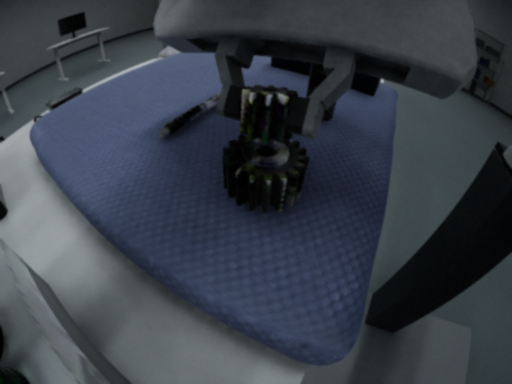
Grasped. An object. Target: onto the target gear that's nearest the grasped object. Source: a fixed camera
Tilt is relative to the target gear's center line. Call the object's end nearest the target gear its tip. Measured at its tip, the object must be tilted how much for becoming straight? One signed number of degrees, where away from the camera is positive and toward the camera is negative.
+9°
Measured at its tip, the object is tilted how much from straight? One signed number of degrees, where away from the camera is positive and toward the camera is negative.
-9°
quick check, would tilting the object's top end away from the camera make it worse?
yes
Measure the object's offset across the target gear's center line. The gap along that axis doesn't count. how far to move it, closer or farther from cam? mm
closer, 4.0 mm
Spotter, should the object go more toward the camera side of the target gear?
Yes
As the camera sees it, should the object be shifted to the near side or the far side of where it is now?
the near side
